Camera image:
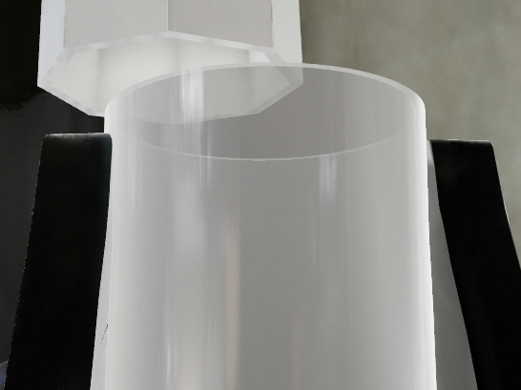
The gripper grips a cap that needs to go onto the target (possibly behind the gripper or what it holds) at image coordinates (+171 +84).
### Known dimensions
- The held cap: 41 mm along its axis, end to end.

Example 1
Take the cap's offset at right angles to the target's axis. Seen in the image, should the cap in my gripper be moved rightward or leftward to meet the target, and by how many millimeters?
Leftward, 11 mm

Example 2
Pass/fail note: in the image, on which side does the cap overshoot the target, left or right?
Right

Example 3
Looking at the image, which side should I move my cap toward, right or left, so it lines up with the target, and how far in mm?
Left, 11 mm
